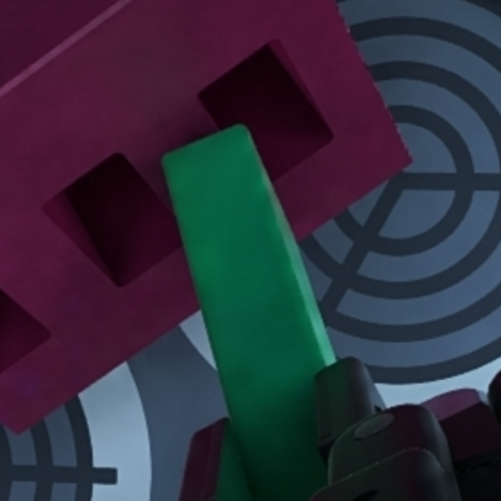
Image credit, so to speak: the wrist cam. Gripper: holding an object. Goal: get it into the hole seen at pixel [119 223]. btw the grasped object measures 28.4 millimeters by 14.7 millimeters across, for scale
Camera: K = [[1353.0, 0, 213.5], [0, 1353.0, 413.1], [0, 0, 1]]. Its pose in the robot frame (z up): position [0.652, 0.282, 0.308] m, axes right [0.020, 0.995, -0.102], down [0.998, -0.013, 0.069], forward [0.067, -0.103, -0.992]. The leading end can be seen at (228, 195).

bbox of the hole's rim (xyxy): [37, 149, 193, 289]
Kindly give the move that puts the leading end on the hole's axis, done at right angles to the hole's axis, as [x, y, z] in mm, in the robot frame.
[8.7, -15.8, 2.2]
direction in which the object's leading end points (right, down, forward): [-0.20, -0.76, 0.61]
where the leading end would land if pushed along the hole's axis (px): (212, 170)
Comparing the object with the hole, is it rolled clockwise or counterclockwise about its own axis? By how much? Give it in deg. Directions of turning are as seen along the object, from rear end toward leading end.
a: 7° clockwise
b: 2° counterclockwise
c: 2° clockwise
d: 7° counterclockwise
a
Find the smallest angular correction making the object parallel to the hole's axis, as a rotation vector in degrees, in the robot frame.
[-10, 5, 9]
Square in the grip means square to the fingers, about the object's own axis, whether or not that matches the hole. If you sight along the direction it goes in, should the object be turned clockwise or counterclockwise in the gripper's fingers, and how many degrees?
Counterclockwise, 6 degrees
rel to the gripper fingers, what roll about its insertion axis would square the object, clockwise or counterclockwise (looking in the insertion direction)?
counterclockwise
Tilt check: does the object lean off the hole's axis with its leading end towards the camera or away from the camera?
away
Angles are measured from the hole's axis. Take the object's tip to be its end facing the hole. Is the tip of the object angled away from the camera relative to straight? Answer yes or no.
yes
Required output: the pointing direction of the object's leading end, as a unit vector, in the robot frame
[-0.73, -0.25, -0.64]
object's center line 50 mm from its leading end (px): (299, 426)
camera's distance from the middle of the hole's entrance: 23.2 cm
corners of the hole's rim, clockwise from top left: (37, 207), (118, 149), (193, 238), (119, 289)
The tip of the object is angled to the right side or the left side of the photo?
It is angled to the right side.
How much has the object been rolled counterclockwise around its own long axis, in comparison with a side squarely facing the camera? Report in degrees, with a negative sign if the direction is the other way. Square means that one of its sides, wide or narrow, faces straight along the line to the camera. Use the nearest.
6
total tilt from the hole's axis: 14°
